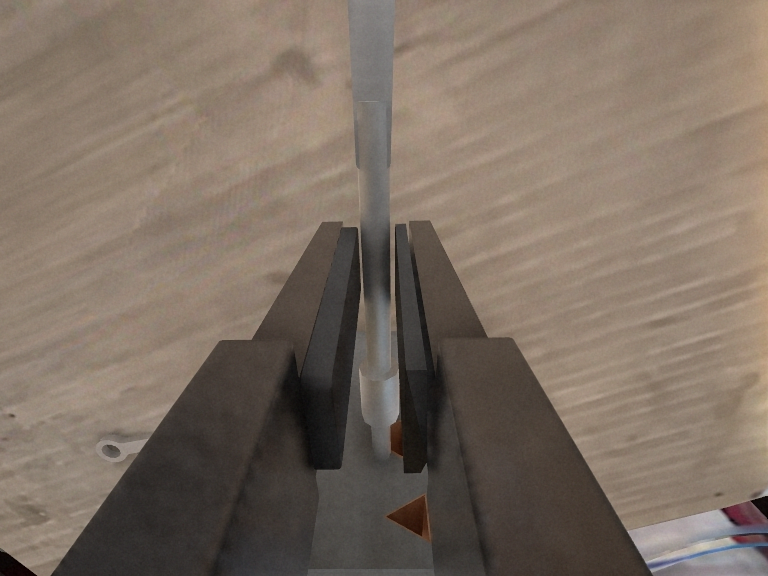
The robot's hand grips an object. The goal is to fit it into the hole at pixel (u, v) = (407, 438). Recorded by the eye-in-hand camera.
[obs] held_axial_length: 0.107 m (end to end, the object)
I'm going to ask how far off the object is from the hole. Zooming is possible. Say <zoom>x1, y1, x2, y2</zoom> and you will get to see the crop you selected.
<zoom>270, 300, 490, 520</zoom>
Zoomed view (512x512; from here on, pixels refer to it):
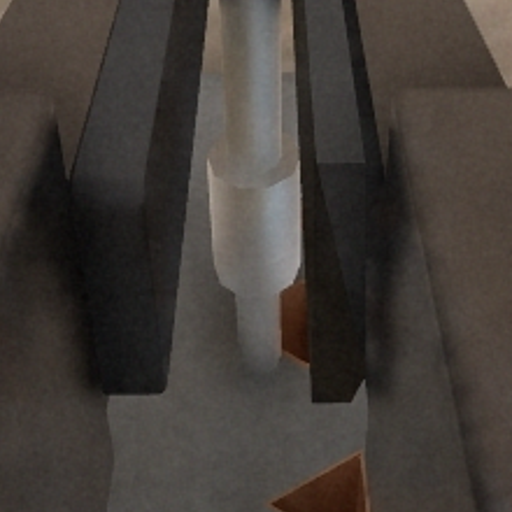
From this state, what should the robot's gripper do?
Swing the object's back end 6° away from the camera, pivoting on its leading end. Move the object 7.1 mm right and 6.6 mm away from the camera. Then push it straight in.
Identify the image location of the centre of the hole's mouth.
[320, 321]
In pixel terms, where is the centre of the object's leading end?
[259, 355]
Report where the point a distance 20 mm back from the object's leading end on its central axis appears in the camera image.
[256, 230]
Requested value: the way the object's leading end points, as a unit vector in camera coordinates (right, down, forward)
[0.01, 0.87, 0.50]
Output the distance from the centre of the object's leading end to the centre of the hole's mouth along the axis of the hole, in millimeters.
1.4 mm
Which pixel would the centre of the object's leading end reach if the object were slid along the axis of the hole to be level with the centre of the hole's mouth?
[259, 363]
